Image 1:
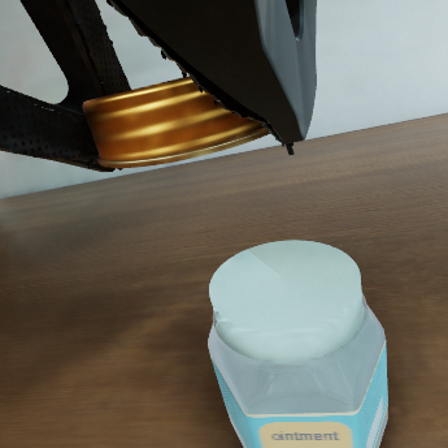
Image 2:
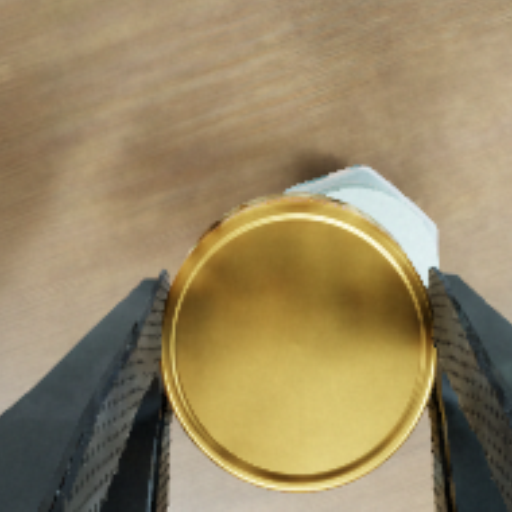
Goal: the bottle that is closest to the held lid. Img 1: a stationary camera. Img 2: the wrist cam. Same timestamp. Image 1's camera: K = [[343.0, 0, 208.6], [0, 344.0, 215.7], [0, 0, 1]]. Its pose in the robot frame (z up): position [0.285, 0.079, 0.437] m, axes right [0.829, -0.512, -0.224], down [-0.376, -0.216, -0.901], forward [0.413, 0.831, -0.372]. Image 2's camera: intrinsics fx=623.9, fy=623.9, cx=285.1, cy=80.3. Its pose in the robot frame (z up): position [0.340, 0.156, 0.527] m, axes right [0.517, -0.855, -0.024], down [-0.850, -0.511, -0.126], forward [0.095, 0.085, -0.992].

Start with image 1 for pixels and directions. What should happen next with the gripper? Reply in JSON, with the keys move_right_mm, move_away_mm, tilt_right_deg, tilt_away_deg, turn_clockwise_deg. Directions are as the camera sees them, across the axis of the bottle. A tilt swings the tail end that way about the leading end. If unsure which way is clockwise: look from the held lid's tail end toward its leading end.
{"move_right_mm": 12.2, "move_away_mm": -3.9, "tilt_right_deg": -1, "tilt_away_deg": 1, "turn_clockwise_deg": 0}
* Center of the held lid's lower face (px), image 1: x=194, y=136
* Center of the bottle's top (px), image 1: x=280, y=276
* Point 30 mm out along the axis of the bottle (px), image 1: x=258, y=150
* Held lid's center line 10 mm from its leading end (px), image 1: x=182, y=86
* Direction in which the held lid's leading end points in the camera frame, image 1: [0.21, 0.90, 0.39]
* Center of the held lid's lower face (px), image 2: x=297, y=322
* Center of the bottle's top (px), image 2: x=358, y=270
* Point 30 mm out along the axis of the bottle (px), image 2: x=374, y=302
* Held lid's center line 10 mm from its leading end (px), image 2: x=298, y=341
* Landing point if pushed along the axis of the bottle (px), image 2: x=298, y=279
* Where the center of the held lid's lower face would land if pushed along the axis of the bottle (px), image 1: x=228, y=277
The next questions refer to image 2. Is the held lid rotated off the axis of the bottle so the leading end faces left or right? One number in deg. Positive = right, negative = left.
-1
